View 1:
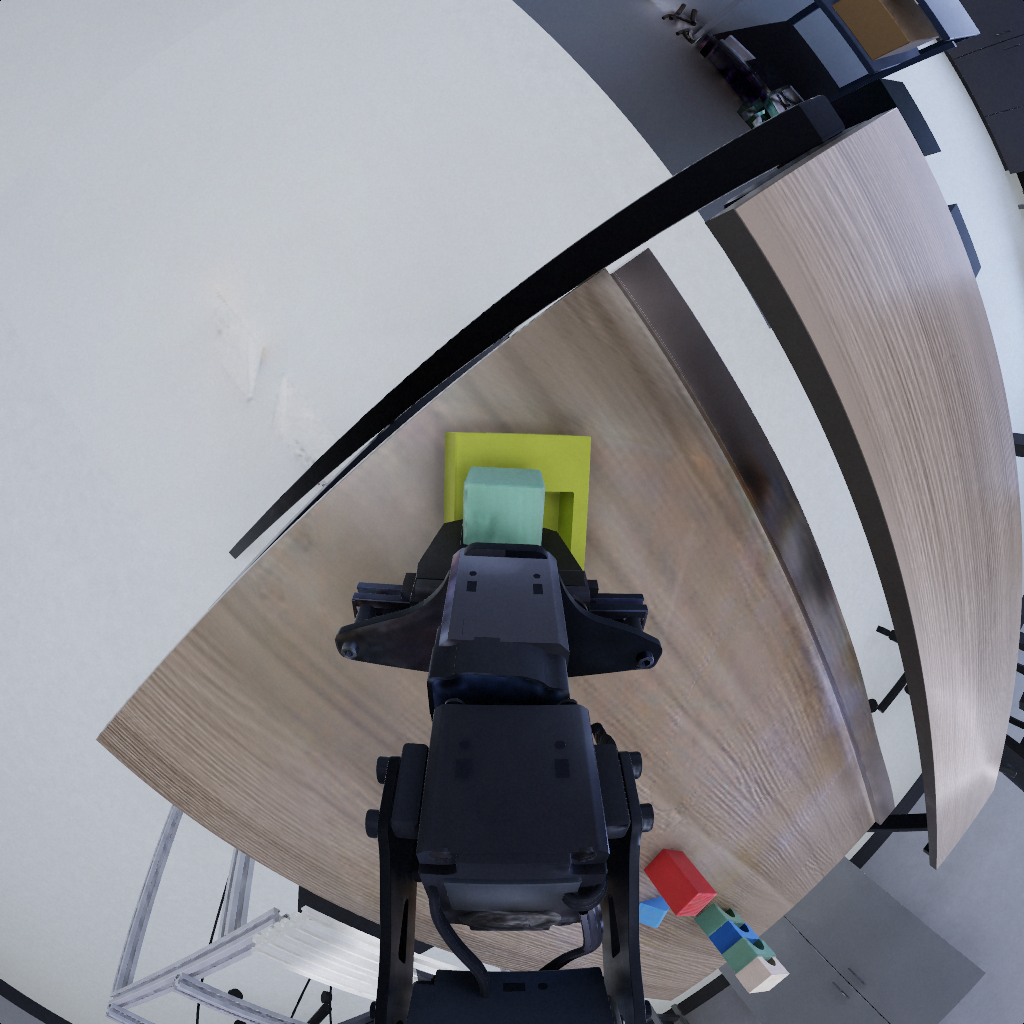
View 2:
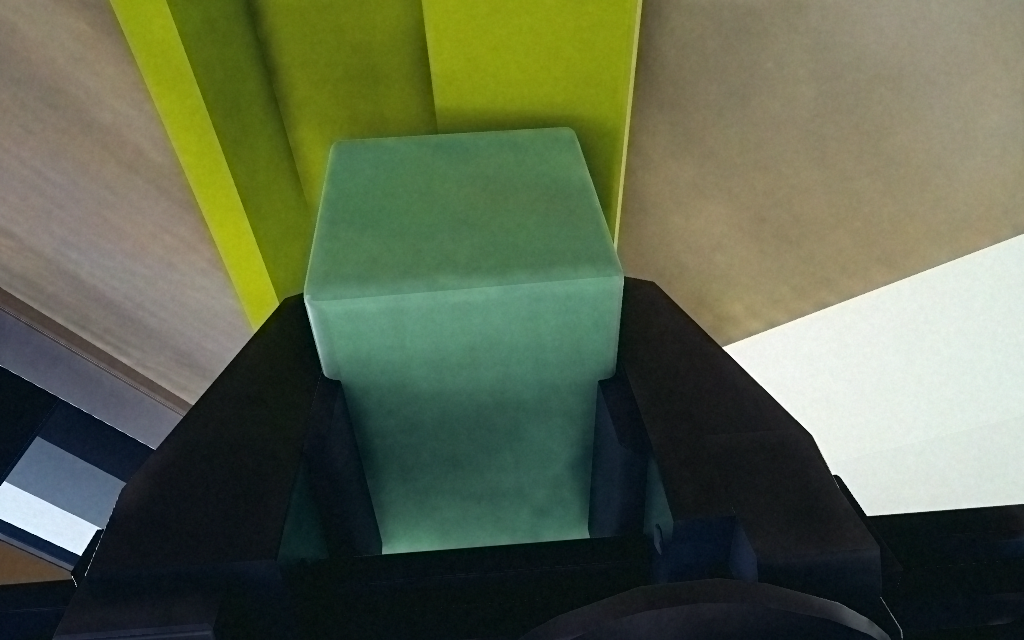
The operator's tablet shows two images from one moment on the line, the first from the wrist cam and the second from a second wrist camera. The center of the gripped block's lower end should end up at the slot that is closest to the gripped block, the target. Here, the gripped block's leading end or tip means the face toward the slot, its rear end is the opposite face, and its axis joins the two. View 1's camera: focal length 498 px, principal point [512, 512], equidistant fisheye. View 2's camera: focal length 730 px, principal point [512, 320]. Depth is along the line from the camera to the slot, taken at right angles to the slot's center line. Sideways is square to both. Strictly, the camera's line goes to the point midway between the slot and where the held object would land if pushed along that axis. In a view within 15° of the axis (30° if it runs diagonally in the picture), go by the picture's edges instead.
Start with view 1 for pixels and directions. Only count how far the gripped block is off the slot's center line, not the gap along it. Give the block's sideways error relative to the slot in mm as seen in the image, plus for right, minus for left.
-19.6 mm

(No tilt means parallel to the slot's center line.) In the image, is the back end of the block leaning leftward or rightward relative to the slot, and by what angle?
Leftward, 15°

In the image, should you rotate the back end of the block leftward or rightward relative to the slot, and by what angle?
Rightward, 15°

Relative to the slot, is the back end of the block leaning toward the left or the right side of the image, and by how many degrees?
Toward the left side, 15 degrees

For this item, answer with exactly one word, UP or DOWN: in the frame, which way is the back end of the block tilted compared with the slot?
DOWN

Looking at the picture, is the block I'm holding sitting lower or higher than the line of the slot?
higher
